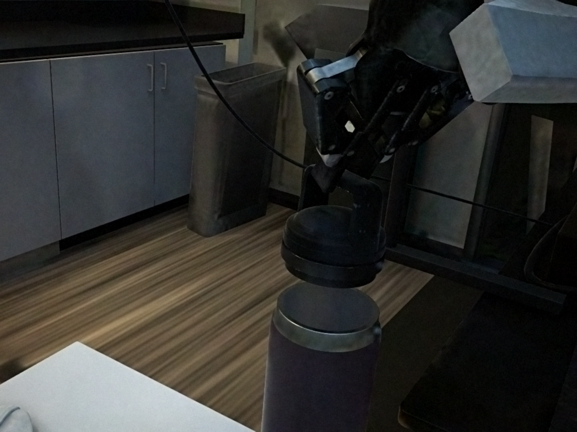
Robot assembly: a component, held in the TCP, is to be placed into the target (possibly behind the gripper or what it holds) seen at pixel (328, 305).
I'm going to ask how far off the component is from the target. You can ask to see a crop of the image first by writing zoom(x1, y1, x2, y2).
zoom(170, 150, 410, 390)
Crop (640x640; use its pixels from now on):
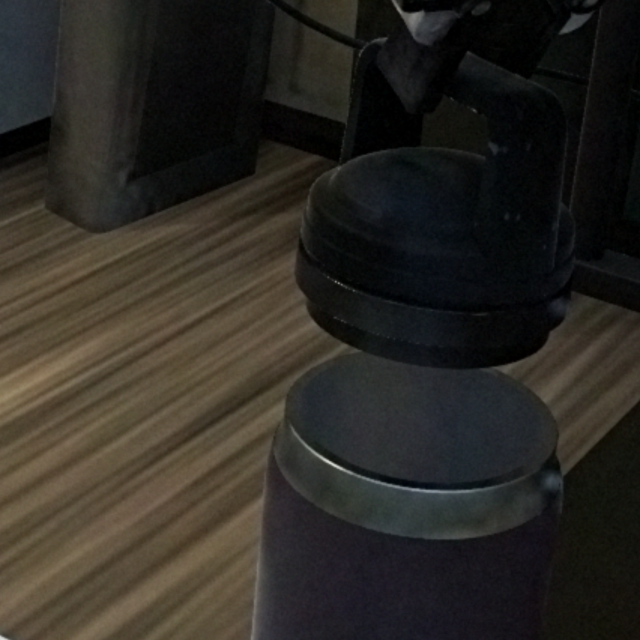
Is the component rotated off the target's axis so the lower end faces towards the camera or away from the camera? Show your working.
If it were straight, the component would be seen about 63° from end-on
It's seen about 66° from end-on
Its top leans 66 - 63 = 3° away from the camera, so its lower end points towards the camera
Final answer: towards
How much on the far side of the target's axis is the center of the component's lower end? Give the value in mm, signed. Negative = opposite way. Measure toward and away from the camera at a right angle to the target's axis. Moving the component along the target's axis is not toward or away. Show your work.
Lower end at (427, 312), target at (421, 414)
Gap along the axis ≈ 28.1 mm
Pushed straight in, it lands at (417, 398)
Its miss has a component of 15.3 px away from the camera
Scale that way ≈ 1.75 px/mm
Offset = 15.3 / 1.75 = 8.7 mm
Final answer: +8.7
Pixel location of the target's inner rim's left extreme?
(298, 398)
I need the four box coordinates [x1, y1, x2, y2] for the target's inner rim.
[298, 354, 544, 482]
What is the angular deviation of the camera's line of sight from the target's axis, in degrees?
60
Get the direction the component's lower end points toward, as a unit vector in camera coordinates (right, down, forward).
[-0.10, 0.93, 0.34]
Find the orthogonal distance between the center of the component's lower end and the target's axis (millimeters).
8.9
